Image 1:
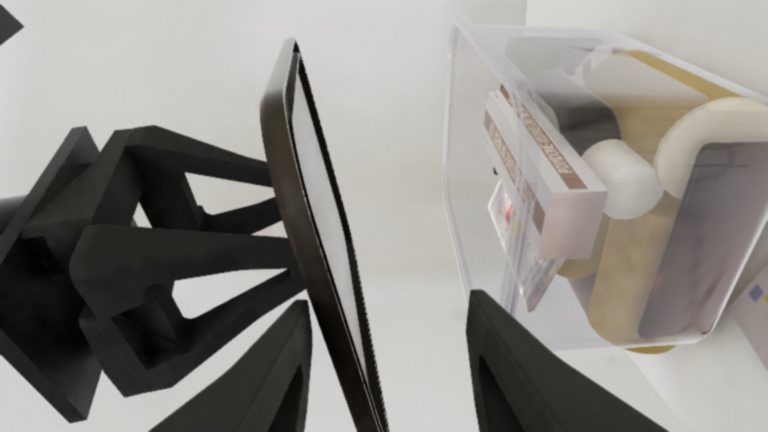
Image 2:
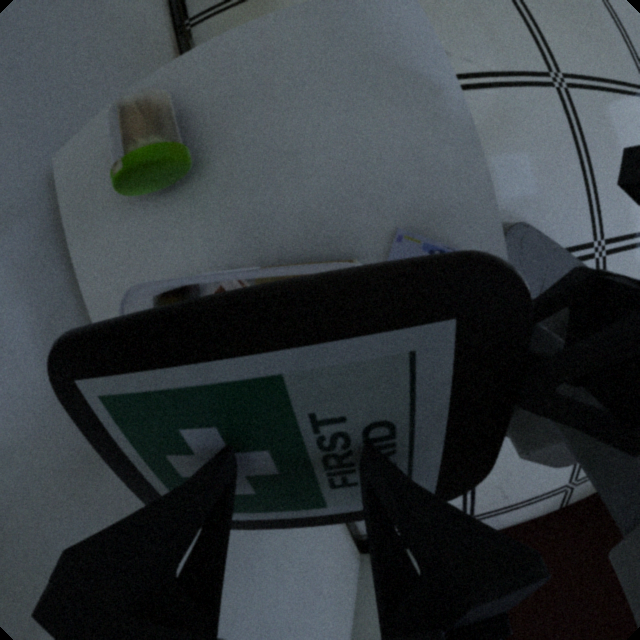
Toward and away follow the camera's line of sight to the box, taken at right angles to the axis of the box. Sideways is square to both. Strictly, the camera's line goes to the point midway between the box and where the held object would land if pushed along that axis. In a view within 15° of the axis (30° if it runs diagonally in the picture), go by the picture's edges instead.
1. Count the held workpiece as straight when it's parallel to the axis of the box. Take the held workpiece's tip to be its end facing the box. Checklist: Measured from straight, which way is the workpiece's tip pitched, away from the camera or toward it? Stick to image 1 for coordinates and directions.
The tip is pitched 4° away from the camera.
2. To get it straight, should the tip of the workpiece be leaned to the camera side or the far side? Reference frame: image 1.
Lean it 4° to the camera side.
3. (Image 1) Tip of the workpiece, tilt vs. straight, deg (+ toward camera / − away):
-4°
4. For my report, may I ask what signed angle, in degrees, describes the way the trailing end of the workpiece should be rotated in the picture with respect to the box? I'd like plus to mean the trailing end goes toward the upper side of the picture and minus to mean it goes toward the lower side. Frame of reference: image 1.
+13°
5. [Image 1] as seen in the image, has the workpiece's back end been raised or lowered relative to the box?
it's been lowered.
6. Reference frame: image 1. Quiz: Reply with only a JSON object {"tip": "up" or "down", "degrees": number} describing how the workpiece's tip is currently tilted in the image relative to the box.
{"tip": "up", "degrees": 13}
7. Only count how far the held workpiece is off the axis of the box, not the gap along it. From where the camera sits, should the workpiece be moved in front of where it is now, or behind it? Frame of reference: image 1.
behind
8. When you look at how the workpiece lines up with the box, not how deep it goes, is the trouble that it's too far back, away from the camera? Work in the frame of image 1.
No
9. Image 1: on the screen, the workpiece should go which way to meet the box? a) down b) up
b
